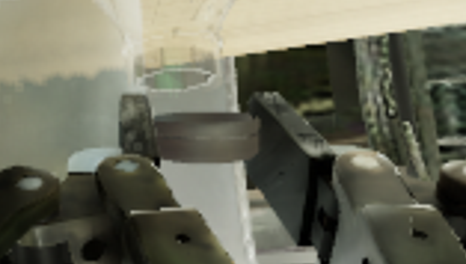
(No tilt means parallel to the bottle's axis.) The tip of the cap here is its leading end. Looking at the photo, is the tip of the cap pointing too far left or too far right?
It's pointing too far right.
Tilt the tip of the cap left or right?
Left
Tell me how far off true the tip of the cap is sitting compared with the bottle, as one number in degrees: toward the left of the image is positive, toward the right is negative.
-4°
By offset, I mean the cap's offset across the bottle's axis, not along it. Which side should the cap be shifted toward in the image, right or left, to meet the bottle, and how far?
Left, 6 mm
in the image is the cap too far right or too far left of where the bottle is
too far right
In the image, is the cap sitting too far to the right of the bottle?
Yes
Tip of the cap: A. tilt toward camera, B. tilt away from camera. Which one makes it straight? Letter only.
B
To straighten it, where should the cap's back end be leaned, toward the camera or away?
It should be leaned toward the camera.
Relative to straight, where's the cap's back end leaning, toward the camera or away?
It's leaning away from the camera.
